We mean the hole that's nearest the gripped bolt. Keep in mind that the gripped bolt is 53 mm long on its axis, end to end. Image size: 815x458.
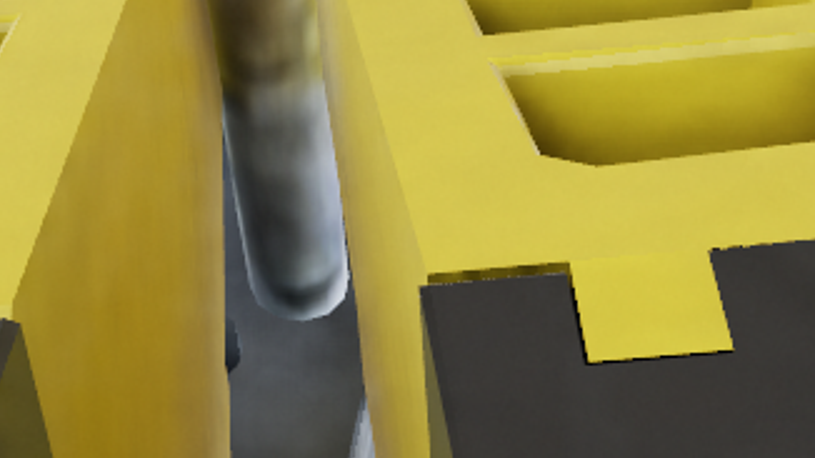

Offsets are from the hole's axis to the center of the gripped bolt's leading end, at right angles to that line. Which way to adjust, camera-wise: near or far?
Far.
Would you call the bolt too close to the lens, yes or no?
Yes
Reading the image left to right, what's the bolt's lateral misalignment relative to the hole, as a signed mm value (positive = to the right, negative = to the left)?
+7.4 mm
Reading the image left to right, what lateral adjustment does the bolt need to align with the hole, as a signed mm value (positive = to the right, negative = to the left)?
-7.4 mm
